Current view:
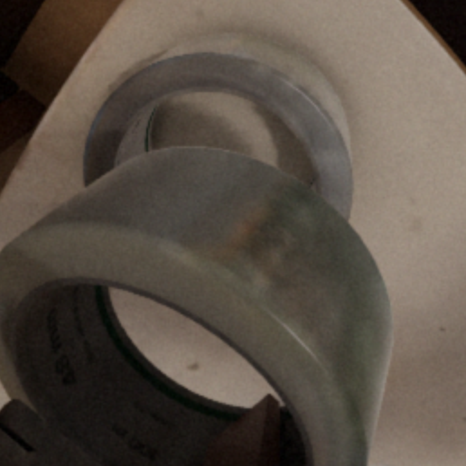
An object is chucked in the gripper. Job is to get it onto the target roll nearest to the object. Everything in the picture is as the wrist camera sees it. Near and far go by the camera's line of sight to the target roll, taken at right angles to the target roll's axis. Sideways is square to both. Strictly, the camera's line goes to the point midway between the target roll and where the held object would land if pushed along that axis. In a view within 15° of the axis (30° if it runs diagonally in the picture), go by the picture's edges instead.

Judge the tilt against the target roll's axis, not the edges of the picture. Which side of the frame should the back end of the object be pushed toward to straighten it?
Right
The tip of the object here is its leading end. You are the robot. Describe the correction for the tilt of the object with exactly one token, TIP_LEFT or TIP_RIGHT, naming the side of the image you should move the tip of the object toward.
TIP_LEFT
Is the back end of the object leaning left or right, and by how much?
Left, 12.4°
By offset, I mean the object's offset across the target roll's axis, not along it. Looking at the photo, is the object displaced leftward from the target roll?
No
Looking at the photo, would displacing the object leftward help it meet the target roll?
Yes
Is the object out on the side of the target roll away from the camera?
Yes
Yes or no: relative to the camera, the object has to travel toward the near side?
Yes
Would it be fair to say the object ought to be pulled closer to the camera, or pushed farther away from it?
pulled
